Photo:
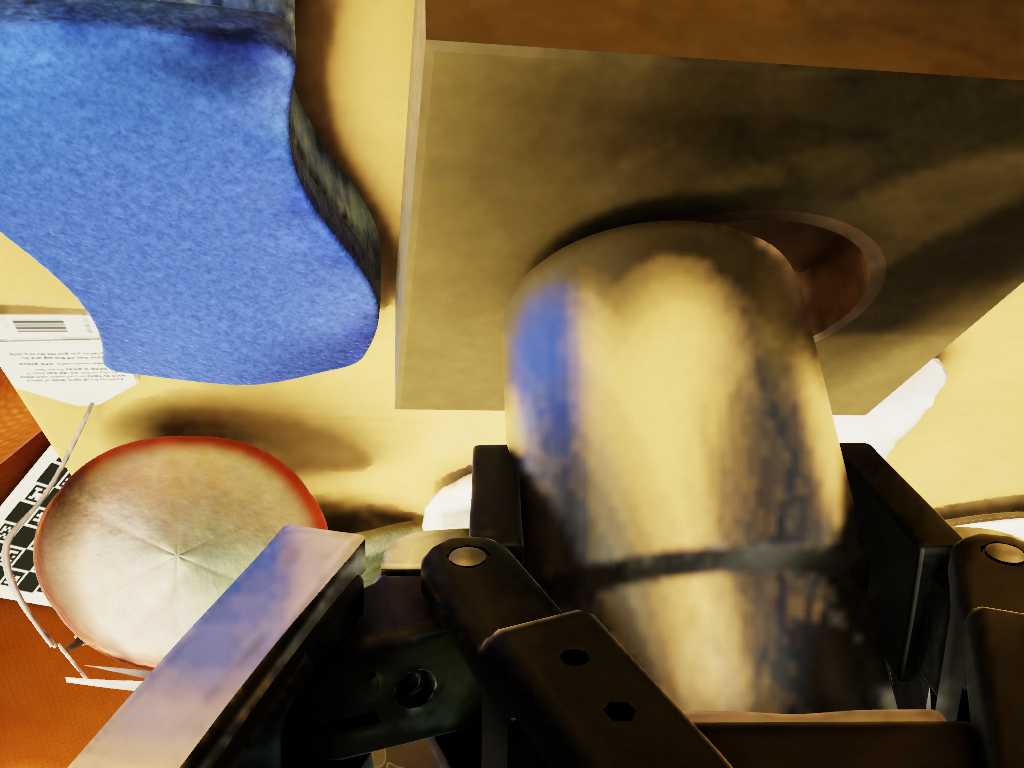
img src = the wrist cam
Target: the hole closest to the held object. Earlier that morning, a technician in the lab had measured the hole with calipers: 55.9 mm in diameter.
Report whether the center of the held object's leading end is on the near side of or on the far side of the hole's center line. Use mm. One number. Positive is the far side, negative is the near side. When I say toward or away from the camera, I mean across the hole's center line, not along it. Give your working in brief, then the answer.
Leading end at [646, 293], hole at [718, 302]
Gap along the axis ≈ 3.2 mm
Pushed straight in, it lands at [644, 277]
Its miss has a component of 35.4 px to the near side
Scale that way ≈ 2.59 px/mm
Offset = 35.4 / 2.59 = 13.7 mm
=> -13.7
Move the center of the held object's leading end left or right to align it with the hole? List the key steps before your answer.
Leading end at [646, 293], hole at [718, 302]
Gap along the axis ≈ 3.2 mm
Pushed straight in, it lands at [644, 277]
Its miss has a component of 70.3 px left
Scale that way ≈ 5.42 px/mm
Offset = 70.3 / 5.42 = 13.0 mm
=> Right
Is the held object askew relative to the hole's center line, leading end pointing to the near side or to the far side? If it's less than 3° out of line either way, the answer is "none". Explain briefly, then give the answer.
If it were straight, the held object would be seen about 61° from end-on
It's seen about 60° from end-on
Its rear end leans 61 - 60 = 1° to the near side, so its leading end points to the far side
=> none
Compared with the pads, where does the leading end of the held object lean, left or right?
Left
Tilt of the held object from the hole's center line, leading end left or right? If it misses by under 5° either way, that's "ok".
ok
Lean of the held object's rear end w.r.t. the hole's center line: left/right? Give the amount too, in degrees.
1° right
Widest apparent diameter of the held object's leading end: 271 px
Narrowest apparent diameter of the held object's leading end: 137 px
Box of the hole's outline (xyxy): [573, 220, 870, 365]
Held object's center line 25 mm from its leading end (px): [663, 419]
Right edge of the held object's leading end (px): [782, 270]
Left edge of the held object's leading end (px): [515, 314]
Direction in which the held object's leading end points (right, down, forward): [-0.06, -0.90, 0.44]
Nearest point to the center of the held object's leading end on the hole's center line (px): [720, 317]
